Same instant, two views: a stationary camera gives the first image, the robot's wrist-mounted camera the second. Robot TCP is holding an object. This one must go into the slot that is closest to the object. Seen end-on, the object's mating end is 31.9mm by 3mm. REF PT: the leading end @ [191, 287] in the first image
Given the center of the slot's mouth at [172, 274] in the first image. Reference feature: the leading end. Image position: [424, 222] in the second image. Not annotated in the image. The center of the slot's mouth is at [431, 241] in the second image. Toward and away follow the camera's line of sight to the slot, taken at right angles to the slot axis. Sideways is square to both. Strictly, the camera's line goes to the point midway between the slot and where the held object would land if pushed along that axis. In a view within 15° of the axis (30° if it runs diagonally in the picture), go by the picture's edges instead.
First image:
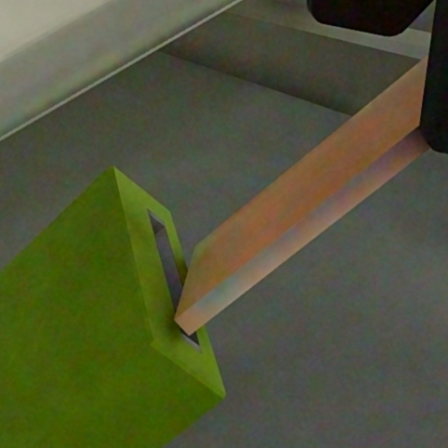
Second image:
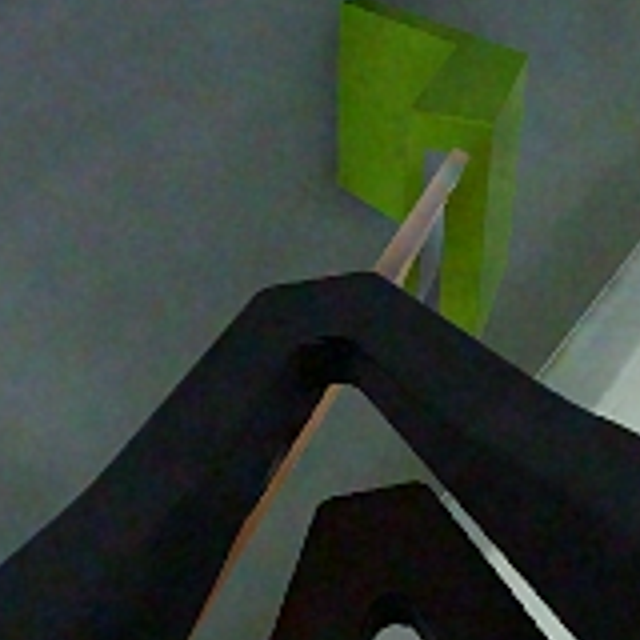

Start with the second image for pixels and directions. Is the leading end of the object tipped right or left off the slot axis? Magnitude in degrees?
2° right
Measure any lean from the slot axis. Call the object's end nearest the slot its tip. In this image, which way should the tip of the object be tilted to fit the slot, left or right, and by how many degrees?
Left, 2 degrees
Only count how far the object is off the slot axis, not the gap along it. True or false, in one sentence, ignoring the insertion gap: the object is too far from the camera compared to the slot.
False, it is not too far from the camera.
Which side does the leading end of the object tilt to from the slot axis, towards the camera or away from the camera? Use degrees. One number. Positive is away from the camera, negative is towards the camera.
0
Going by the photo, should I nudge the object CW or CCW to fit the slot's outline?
Nudge it 21° CCW.
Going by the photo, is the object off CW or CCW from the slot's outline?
It's off 21° CW.
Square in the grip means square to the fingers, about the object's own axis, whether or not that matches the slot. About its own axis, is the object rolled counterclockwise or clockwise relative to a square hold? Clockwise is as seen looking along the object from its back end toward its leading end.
Clockwise
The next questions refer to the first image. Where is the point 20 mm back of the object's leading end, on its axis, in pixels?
[297, 202]
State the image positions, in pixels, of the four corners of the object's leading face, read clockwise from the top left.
[193, 247], [205, 260], [189, 336], [173, 319]
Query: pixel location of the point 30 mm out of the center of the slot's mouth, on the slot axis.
[322, 142]
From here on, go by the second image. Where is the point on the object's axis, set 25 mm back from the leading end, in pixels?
[369, 311]
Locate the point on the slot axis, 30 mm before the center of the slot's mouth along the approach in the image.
[372, 356]
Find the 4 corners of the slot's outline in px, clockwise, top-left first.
[424, 158], [446, 162], [437, 317], [417, 312]
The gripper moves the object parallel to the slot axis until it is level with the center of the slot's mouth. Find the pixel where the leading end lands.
[428, 216]
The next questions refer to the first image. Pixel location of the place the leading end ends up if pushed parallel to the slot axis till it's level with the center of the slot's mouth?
[181, 296]
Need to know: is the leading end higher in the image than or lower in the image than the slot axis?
Lower
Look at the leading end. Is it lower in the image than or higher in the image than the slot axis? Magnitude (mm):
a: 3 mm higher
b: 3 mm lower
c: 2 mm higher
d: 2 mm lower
b
